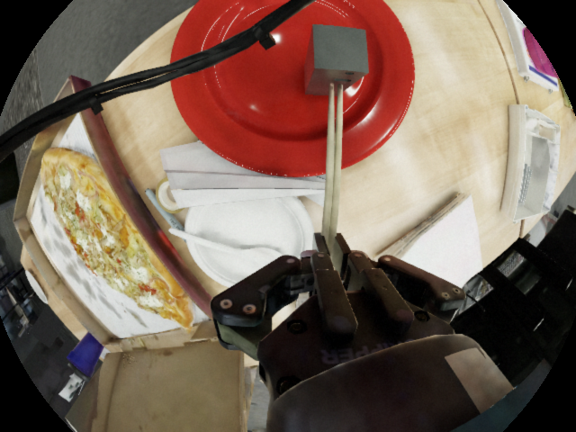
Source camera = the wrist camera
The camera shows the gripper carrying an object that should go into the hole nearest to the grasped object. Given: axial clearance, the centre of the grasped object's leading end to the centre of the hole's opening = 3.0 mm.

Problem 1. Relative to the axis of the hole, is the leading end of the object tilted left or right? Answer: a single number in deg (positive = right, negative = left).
1
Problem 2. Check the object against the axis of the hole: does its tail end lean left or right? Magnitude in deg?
1 degree left
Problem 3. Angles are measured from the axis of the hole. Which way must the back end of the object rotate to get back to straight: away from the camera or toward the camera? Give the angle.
Away from the camera, 9°
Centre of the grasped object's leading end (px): (335, 83)
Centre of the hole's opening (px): (342, 80)
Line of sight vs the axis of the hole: 75 degrees
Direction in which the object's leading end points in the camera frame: [0.04, -0.97, -0.24]
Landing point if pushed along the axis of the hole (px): (335, 79)
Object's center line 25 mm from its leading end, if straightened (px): (336, 115)
